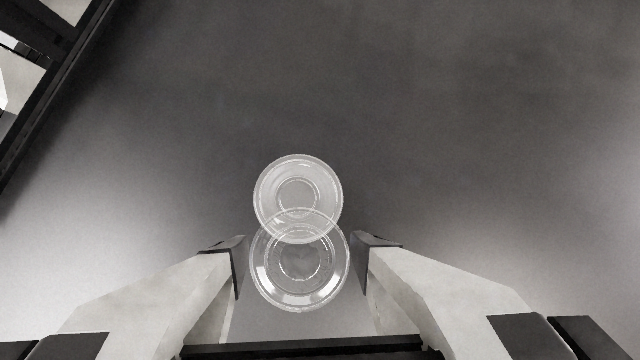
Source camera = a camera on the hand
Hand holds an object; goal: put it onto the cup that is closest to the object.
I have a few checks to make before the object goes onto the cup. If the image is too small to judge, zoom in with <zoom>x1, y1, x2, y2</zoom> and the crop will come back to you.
<zoom>170, 50, 480, 360</zoom>
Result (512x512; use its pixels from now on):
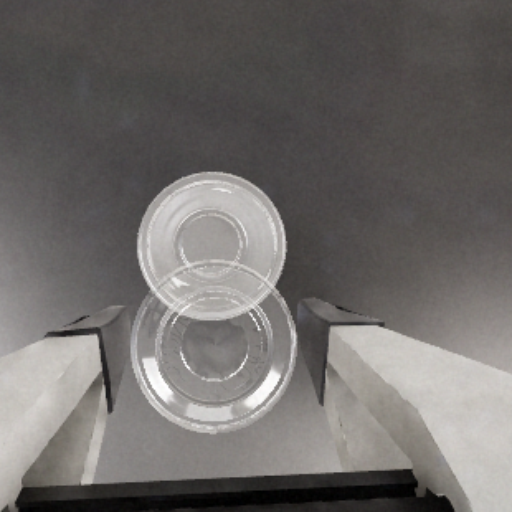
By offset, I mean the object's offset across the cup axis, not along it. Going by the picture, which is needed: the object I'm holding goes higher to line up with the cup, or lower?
higher
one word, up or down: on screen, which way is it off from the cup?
down
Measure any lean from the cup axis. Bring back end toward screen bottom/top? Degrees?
Toward screen bottom, 8.2°
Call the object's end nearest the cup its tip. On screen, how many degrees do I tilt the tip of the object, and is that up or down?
8.2°, up
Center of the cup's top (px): (212, 245)
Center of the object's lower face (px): (214, 344)
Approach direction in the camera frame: [-0.08, 0.04, 1.00]
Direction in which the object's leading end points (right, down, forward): [-0.06, 0.18, 0.98]
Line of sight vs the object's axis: 1.9°
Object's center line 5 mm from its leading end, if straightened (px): (214, 347)
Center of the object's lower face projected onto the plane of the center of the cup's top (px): (214, 341)
